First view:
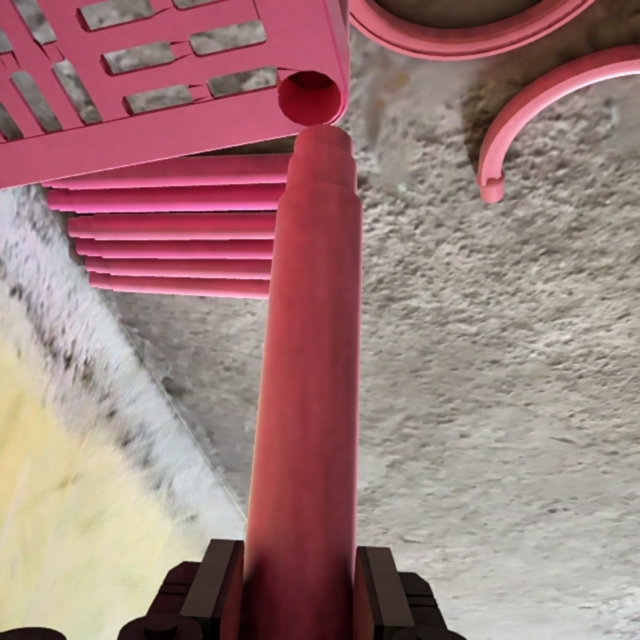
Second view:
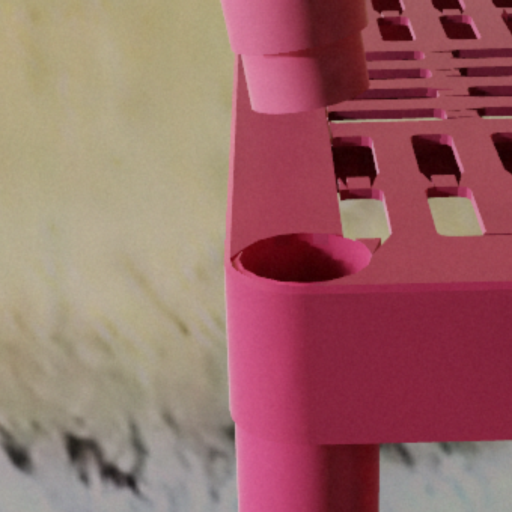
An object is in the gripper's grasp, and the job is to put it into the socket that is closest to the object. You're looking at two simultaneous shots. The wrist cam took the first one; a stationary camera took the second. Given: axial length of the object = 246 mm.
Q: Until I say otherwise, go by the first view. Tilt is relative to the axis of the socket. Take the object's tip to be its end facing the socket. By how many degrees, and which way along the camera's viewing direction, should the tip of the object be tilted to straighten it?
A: 10° away from the camera

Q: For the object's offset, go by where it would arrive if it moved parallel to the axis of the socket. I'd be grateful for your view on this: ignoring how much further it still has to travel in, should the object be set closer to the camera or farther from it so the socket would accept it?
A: farther

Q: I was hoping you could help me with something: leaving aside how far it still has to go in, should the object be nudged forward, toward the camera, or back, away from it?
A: back

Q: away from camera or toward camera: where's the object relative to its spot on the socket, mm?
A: toward camera, 3 mm

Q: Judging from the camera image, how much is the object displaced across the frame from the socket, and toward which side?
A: 6 mm toward the right

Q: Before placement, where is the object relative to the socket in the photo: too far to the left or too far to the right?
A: It's too far to the right.
